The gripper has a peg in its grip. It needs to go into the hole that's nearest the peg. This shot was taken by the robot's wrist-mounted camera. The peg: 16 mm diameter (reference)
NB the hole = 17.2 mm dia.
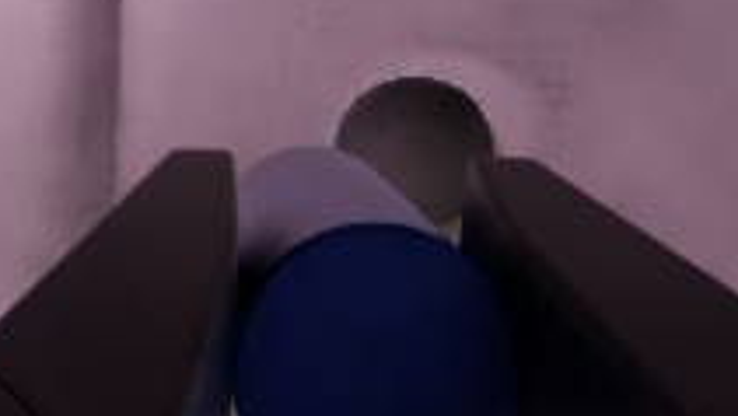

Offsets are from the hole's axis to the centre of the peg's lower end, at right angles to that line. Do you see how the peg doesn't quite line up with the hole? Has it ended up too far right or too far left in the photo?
It's ended up too far left.
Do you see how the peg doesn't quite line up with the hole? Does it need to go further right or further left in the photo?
It needs to go further right.
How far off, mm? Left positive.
9.3 mm
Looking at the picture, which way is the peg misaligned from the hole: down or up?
Down
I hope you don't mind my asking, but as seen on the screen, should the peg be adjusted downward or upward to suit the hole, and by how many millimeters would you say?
Upward, 4.7 mm
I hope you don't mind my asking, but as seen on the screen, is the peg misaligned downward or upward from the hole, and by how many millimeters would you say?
Downward, 4.7 mm
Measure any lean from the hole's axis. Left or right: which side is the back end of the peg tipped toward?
Right
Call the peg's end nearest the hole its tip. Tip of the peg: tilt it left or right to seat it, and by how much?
Right by 7°
